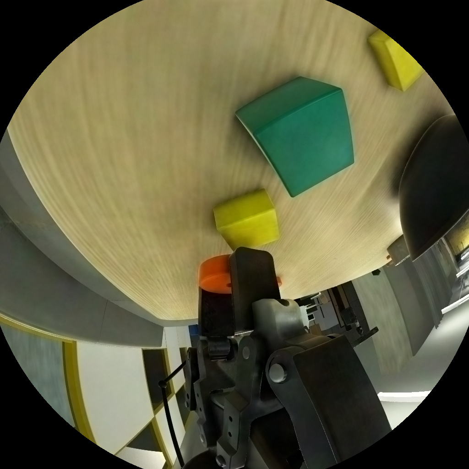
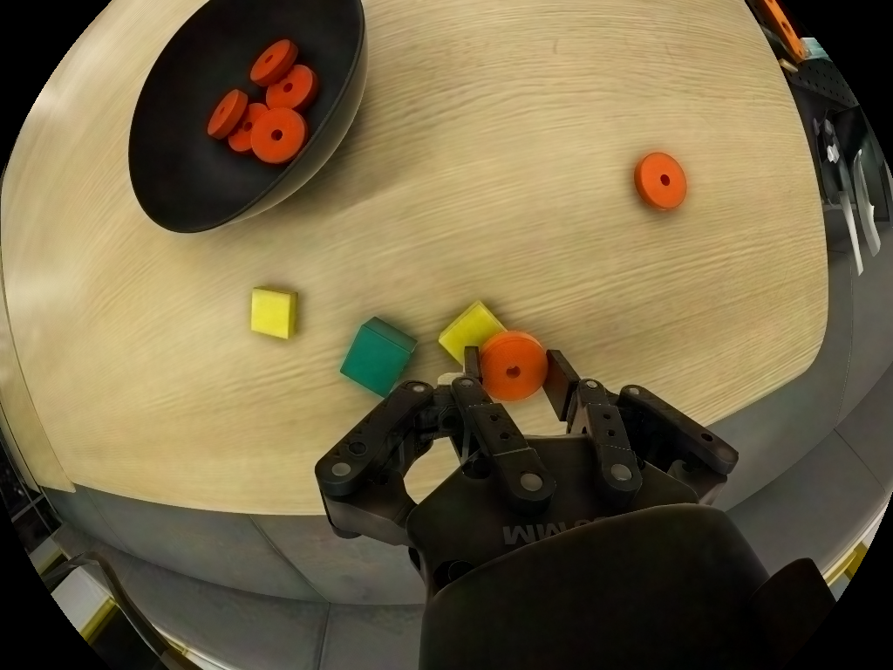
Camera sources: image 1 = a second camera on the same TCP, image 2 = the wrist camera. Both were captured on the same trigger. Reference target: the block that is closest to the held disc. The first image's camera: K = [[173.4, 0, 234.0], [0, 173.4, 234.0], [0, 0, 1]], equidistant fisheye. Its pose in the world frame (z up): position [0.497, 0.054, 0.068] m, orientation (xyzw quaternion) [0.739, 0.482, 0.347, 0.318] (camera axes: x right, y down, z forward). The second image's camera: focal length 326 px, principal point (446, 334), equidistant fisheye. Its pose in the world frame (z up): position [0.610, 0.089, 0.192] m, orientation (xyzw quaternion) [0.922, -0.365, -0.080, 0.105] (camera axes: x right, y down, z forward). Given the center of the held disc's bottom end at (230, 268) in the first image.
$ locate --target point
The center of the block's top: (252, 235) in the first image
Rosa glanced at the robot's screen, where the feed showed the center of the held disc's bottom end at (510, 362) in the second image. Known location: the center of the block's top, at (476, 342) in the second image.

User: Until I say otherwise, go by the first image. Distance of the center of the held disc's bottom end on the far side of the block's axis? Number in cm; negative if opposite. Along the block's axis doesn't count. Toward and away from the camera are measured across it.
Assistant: 1.04

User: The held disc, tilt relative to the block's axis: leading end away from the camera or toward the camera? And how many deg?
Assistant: Away, 1.4°

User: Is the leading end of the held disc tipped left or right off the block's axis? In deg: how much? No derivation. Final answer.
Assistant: Right, 7.5°

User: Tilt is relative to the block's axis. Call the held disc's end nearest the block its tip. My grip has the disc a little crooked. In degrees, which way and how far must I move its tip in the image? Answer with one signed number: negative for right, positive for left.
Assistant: 7.5°
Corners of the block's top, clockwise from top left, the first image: (216, 229), (275, 208), (280, 239), (235, 255)
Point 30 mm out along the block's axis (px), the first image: (268, 285)
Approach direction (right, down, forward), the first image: [-0.21, -0.80, 0.56]
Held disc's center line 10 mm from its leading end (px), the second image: (513, 371)
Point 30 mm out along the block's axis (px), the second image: (477, 359)
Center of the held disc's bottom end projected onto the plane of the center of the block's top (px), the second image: (508, 355)
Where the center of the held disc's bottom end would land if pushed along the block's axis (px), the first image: (227, 251)

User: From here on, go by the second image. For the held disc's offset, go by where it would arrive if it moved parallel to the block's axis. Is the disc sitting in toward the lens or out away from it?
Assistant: out

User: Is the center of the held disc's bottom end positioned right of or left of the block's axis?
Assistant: Right
